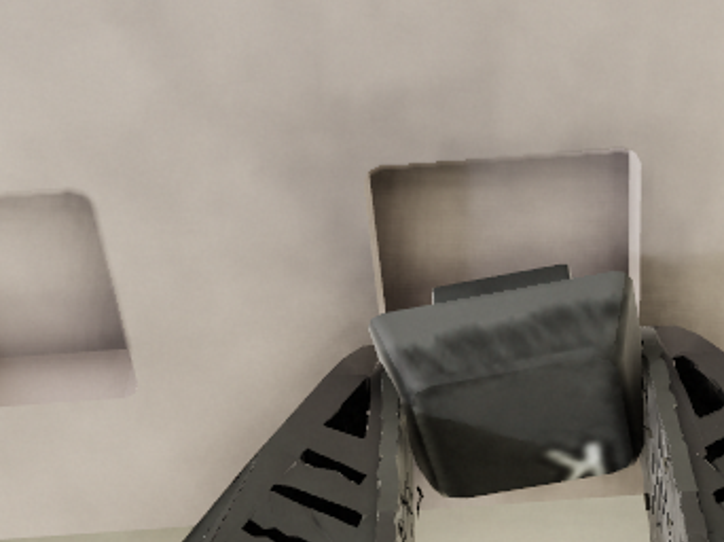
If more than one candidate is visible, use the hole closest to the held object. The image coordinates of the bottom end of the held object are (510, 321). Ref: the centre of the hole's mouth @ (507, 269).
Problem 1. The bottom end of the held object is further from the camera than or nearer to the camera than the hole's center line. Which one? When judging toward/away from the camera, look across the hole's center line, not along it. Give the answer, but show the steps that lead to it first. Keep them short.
Leading end at (510, 321), hole at (507, 269)
Gap along the axis ≈ 3.7 mm
Pushed straight in, it lands at (507, 290)
Its miss has a component of 21.3 px further from the camera
Scale that way ≈ 10.68 px/mm
Offset = 21.3 / 10.68 = 2.0 mm
Answer: further
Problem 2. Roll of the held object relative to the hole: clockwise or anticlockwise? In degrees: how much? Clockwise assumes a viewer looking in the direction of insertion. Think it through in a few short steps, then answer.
Across its leading end, its midline runs from (443, 333) to (578, 309)
Matched to the hole, that would run from (442, 327) to (579, 315)
So it's rolled about 8° anticlockwise
Answer: 8° anticlockwise
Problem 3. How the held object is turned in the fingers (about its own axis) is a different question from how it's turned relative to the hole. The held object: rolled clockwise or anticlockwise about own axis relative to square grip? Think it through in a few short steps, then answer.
Across its leading end, its midline runs from (443, 333) to (578, 309)
Square in the fingers, that would run from (442, 327) to (579, 315)
So it's rolled about 8° anticlockwise
Answer: anticlockwise
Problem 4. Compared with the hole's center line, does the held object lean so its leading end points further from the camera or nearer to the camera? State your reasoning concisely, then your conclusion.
Leading end at (510, 321)
10 mm back along its center line: (524, 429)
If it were straight, that would be at (520, 413)
The difference has a component of 17.1 px further from the camera
At about 10.92 px/mm, that's 17.1 / 10.92 = 1.6 mm
Its rear end leans asin(1.6 / 10) = 9° that way, so its leading end points nearer to the camera
Answer: nearer
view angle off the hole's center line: 37°
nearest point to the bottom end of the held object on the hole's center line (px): (510, 300)
